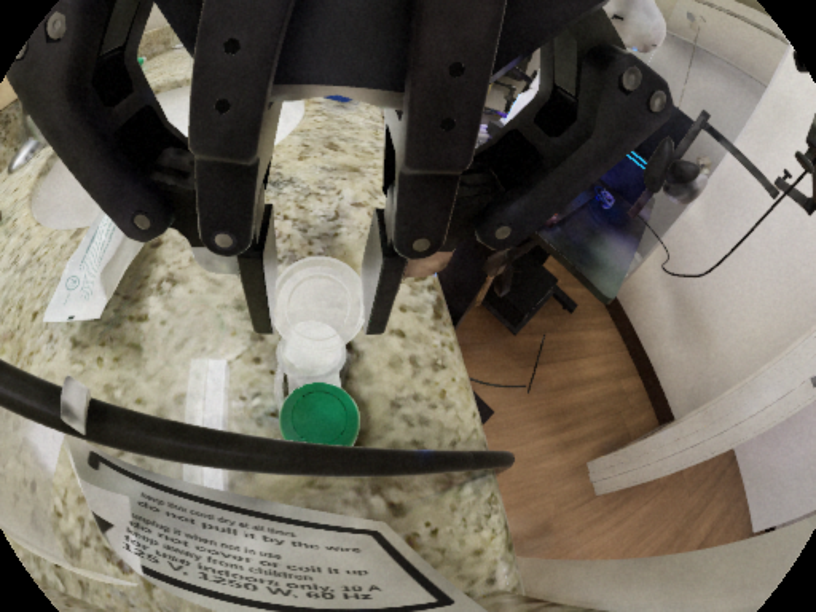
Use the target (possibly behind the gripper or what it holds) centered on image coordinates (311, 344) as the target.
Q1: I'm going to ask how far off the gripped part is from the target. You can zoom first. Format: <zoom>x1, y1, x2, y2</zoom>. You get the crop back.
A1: <zoom>210, 210, 420, 420</zoom>
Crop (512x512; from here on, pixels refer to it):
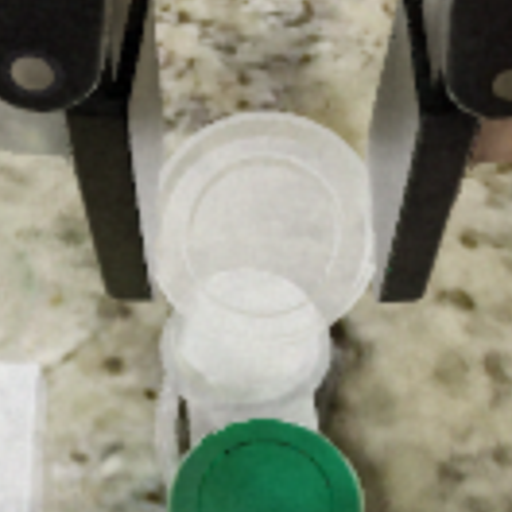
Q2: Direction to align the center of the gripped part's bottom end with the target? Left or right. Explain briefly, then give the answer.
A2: Leading end at [263, 237], target at [245, 326]
Gap along the axis ≈ 34.5 mm
Pushed straight on, it lands at [259, 351]
Its miss has a component of 14.1 px right
Scale that way ≈ 5.55 px/mm
Offset = 14.1 / 5.55 = 2.5 mm
Answer: Left
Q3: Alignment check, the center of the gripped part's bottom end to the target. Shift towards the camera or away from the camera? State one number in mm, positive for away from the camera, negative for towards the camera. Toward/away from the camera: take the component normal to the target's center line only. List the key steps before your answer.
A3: Leading end at [263, 237], target at [245, 326]
Gap along the axis ≈ 34.5 mm
Pushed straight on, it lands at [259, 351]
Its miss has a component of 24.7 px towards the camera
Scale that way ≈ 4.94 px/mm
Offset = 24.7 / 4.94 = 5.0 mm
Answer: 5.0
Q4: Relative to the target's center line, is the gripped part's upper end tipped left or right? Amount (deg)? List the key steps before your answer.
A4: Leading end at [263, 237]
10 mm back along its center line: [265, 217]
If it were straight, that would be at [265, 192]
The difference has a component of 0.6 px right
At about 7.69 px/mm, that's 0.6 / 7.69 = 0.1 mm
Its upper end leans asin(0.1 / 10) = 1° that way, so its leading end points left
Answer: Right, 1°
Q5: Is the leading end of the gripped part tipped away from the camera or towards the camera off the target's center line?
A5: Away
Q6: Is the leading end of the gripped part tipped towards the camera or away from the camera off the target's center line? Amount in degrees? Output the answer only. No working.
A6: Away, 21°
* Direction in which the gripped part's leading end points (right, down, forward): [-0.29, 0.26, 0.92]
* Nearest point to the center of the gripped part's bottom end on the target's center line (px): [246, 208]
